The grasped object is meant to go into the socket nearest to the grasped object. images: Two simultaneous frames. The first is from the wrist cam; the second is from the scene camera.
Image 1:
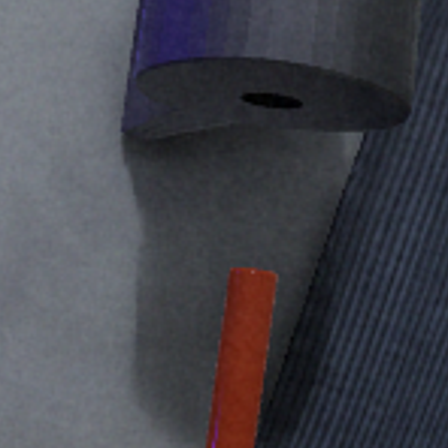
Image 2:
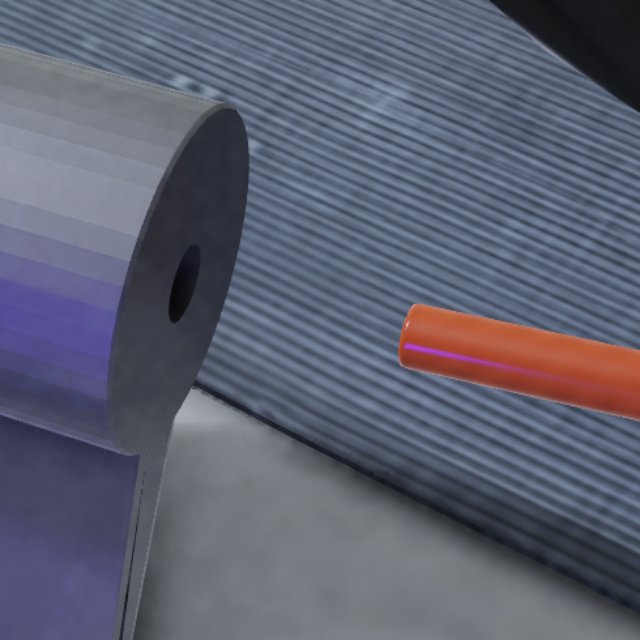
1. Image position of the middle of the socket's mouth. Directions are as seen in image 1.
(271, 101)
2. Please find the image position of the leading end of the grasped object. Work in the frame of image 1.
(253, 271)
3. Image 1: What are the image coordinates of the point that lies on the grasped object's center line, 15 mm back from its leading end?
(242, 356)
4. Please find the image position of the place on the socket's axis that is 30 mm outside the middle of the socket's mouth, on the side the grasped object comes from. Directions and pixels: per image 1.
(252, 263)
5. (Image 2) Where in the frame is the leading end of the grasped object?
(409, 335)
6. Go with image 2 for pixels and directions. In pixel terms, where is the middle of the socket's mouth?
(184, 283)
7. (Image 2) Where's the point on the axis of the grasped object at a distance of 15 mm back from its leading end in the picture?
(521, 359)
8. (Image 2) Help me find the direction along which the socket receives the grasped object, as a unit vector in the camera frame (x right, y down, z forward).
[-0.92, -0.29, 0.24]
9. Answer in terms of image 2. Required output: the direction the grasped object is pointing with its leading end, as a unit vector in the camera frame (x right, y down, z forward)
[-0.91, -0.23, 0.36]
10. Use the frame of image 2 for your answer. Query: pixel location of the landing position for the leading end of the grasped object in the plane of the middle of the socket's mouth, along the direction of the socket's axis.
(185, 269)
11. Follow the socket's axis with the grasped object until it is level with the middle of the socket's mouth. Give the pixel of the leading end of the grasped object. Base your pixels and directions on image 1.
(274, 98)
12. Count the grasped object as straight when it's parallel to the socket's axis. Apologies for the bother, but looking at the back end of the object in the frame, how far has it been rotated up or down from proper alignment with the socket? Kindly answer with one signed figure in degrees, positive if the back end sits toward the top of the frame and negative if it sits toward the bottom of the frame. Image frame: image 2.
+4°
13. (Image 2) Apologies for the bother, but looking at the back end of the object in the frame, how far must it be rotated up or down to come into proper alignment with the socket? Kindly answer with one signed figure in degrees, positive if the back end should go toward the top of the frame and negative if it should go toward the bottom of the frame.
-4°
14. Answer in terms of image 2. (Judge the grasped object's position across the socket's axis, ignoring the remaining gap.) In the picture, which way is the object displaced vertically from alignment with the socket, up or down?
Up
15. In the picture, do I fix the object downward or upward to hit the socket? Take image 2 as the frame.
Fix it downward in the picture.
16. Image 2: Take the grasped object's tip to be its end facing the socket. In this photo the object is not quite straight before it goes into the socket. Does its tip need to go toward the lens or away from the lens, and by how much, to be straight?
Toward the lens, 7°
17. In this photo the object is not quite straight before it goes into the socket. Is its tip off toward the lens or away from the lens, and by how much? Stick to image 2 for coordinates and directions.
Away from the lens, 7°
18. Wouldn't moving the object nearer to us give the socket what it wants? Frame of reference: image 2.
No
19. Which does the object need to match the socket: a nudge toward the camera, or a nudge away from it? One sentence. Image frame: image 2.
It needs a nudge away from the camera.
